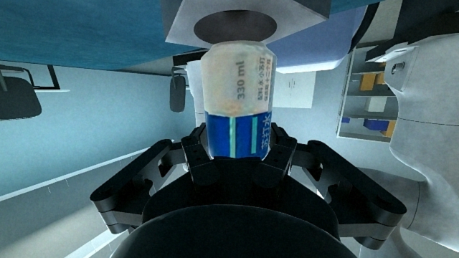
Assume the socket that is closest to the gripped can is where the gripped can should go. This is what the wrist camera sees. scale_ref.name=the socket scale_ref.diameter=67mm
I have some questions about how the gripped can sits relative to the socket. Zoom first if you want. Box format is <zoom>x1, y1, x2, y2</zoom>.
<zoom>160, 0, 380, 220</zoom>
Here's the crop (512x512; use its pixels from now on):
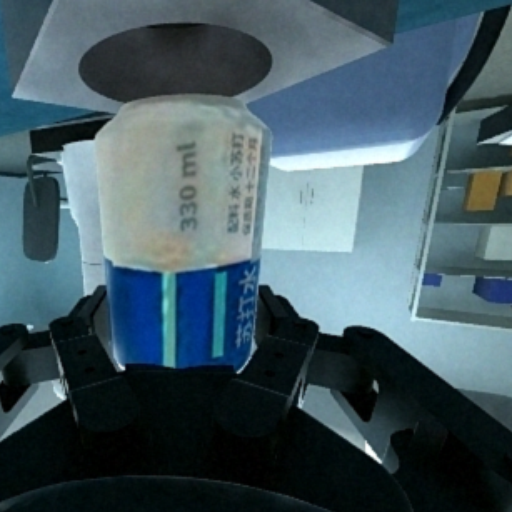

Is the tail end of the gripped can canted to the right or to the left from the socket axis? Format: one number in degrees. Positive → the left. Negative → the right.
0.4

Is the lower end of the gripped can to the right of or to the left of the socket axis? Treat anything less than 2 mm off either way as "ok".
right

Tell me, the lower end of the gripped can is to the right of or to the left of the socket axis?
right

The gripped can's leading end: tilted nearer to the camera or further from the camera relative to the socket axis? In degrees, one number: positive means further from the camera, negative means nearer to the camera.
-5.6

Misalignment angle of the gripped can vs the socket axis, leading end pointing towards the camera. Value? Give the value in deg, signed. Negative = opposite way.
5.6
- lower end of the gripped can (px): (181, 109)
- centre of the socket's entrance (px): (174, 76)
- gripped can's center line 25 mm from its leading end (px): (181, 181)
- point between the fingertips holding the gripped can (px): (181, 303)
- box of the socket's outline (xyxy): [78, 22, 272, 107]
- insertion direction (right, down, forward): [-0.02, -0.97, -0.26]
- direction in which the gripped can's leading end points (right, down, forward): [-0.02, -0.94, -0.35]
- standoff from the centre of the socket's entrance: 10.3 mm
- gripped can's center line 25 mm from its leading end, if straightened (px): (182, 181)
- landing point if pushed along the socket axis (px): (181, 78)
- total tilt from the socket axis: 5.6°
